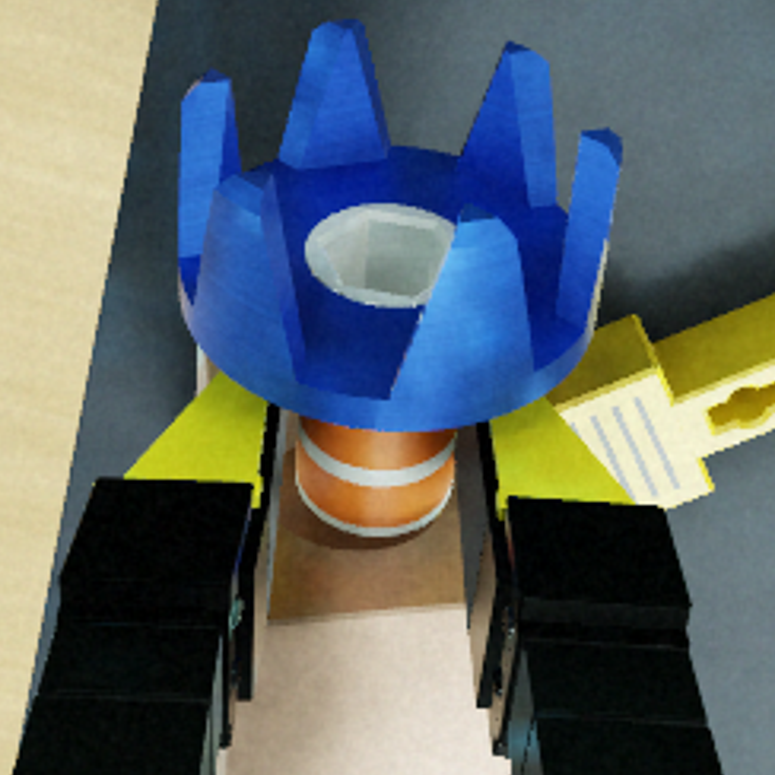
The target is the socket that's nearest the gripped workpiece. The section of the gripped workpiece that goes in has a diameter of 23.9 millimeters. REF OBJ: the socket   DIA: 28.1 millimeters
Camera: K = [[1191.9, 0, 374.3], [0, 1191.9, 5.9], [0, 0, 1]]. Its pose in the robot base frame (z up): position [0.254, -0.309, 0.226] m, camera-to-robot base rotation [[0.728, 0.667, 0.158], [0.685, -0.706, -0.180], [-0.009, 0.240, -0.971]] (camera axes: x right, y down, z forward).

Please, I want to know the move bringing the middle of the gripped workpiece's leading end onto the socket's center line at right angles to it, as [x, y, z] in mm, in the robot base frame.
[-2.2, -1.8, -2.1]
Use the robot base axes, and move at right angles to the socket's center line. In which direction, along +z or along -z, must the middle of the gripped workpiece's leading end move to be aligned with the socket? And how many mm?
2 mm -z
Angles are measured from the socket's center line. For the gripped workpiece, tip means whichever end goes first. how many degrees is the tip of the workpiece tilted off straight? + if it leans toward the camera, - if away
-10°
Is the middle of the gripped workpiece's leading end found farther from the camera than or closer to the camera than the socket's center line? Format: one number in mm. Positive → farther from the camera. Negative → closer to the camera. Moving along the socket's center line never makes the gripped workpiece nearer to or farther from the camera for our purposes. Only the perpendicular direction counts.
-2
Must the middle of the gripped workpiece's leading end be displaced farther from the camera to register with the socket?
Yes
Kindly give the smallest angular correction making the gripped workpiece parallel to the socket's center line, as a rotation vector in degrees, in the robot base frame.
[-8, -7, 0]
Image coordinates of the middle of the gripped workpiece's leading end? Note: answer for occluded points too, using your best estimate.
(374, 474)
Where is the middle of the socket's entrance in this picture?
(354, 488)
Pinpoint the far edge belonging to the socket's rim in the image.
(358, 435)
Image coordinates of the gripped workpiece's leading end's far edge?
(377, 417)
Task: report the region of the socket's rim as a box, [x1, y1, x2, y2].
[263, 435, 444, 550]
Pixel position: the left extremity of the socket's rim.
(263, 482)
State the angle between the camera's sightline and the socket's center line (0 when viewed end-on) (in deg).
54
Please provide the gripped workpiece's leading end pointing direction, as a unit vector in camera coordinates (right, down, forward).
[-0.05, 0.91, 0.41]
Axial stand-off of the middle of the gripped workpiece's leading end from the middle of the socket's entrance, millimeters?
4 mm
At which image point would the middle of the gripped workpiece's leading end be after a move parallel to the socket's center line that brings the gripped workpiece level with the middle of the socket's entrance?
(372, 498)
